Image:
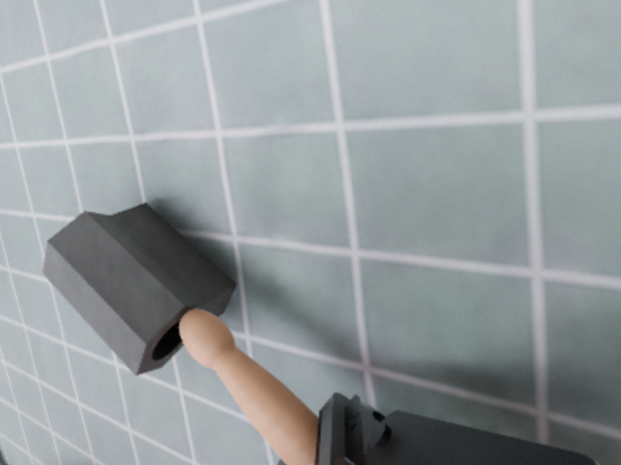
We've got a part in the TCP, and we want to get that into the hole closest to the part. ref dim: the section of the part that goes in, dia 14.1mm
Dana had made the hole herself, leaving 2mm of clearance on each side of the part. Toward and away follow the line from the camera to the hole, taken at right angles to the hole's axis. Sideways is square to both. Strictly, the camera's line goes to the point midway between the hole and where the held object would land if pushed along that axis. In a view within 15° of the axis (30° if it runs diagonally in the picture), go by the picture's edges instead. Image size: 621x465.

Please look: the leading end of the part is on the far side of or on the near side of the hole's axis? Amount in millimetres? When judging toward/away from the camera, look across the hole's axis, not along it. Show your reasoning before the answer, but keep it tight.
Leading end at [186, 315], hole at [172, 338]
Gap along the axis ≈ 1.1 mm
Pushed straight in, it lands at [183, 313]
Its miss has a component of 9.3 px to the near side
Scale that way ≈ 1.01 px/mm
Offset = 9.3 / 1.01 = 9.2 mm
Answer: near side, 9.2 mm
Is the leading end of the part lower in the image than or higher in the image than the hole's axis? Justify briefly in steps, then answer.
Leading end at [186, 315], hole at [172, 338]
Gap along the axis ≈ 1.1 mm
Pushed straight in, it lands at [183, 313]
Its miss has a component of 25.7 px toward the top of the picture
Scale that way ≈ 3.19 px/mm
Offset = 25.7 / 3.19 = 8.1 mm
Answer: higher
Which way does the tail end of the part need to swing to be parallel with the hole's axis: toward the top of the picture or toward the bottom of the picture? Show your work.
Leading end at [186, 315]
30 mm back along its center line: [251, 386]
If it were straight, that would be at [255, 382]
The difference has a component of 5.3 px toward the bottom of the picture
At about 3.52 px/mm, that's 5.3 / 3.52 = 1.5 mm
Its tail end leans asin(1.5 / 30) = 3° that way, so its leading end points toward the top of the picture
Answer: up
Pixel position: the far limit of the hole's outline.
[179, 344]
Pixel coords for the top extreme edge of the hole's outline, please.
[192, 317]
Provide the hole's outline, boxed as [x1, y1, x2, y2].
[151, 316, 192, 360]
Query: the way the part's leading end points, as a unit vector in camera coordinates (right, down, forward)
[-0.70, -0.58, 0.42]
